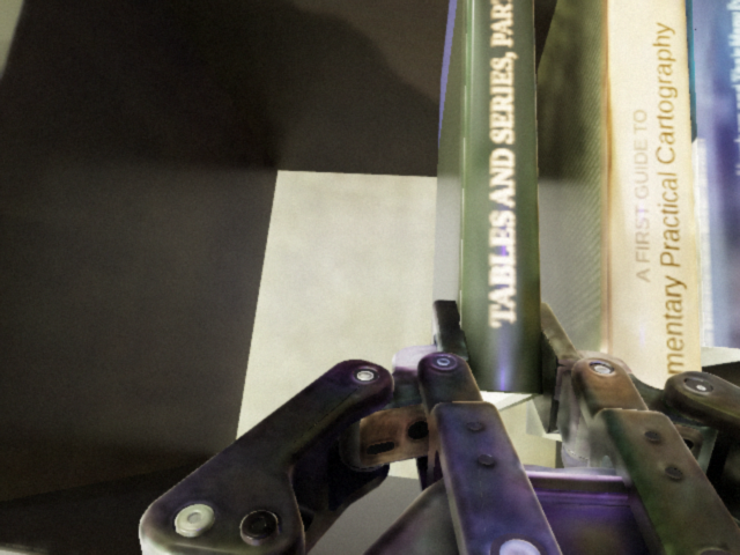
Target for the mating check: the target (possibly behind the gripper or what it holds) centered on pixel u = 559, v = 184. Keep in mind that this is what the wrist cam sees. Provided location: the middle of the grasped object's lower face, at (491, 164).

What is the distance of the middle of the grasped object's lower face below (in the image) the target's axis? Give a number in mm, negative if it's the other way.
-8.4
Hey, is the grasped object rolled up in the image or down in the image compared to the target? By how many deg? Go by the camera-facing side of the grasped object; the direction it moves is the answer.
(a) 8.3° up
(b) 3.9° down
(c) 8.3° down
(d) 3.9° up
d
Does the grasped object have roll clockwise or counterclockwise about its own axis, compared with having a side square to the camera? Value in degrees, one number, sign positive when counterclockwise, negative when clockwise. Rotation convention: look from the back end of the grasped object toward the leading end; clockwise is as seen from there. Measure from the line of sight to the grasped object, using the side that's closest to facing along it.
30.1
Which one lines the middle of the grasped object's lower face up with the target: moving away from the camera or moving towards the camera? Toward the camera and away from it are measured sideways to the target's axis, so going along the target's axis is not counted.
Away
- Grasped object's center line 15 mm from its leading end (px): (459, 162)
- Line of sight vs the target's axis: 79.9°
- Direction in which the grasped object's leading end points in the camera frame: [1.00, 0.05, -0.07]
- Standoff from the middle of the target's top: 34.4 mm
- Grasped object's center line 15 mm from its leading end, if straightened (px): (459, 162)
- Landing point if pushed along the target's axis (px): (567, 167)
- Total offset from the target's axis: 18.2 mm
